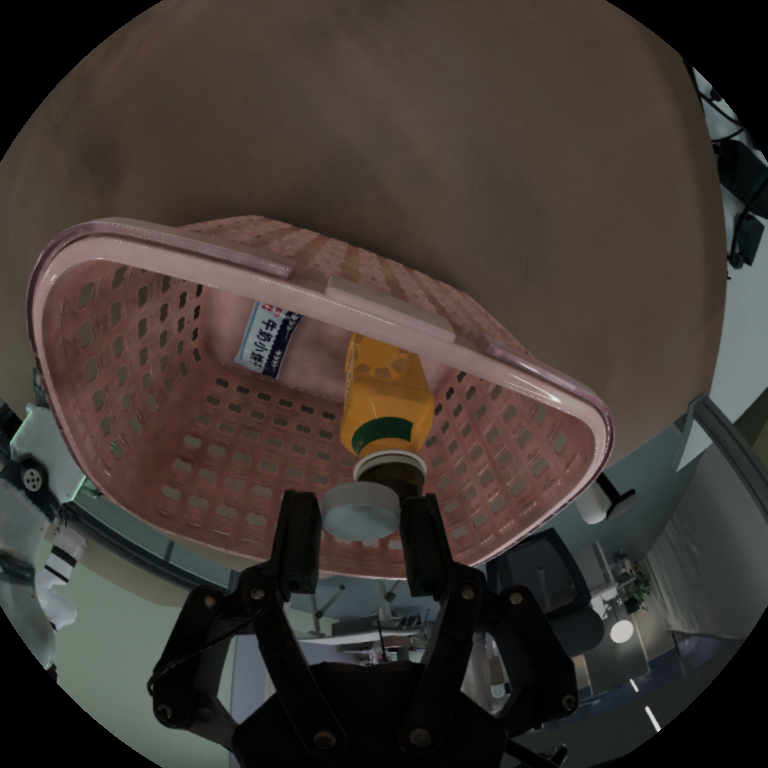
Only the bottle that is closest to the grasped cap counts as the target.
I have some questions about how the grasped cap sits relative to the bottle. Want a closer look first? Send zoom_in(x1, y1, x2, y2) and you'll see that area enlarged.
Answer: zoom_in(240, 400, 490, 650)
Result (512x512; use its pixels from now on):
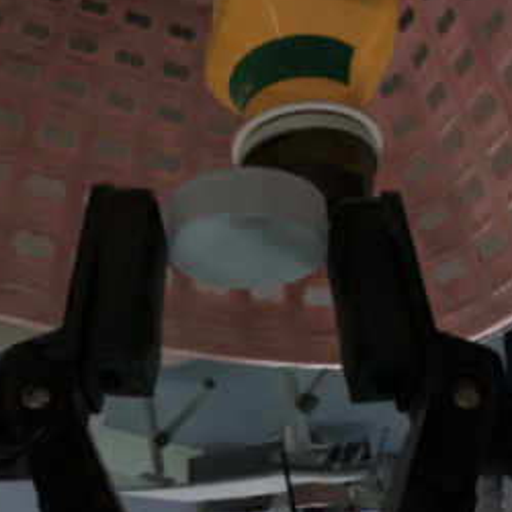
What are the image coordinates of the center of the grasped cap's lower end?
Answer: [246, 211]
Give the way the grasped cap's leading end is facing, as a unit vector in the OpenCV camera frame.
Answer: [-0.07, -0.58, 0.81]
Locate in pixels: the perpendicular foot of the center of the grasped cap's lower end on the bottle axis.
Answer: [314, 225]
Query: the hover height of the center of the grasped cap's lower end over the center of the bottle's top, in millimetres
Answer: 8.6 mm
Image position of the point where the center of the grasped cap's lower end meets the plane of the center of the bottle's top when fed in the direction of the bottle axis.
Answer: [246, 183]
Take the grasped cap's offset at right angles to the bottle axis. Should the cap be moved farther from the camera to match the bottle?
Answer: Yes
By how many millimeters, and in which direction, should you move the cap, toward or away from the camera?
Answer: 8.1 mm away from the camera
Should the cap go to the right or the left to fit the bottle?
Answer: It should go to the right.
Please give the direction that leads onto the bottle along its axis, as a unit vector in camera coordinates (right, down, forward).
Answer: [-0.05, -0.60, 0.80]
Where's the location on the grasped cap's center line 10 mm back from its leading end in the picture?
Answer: [247, 246]
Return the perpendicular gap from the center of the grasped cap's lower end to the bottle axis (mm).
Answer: 18.5 mm
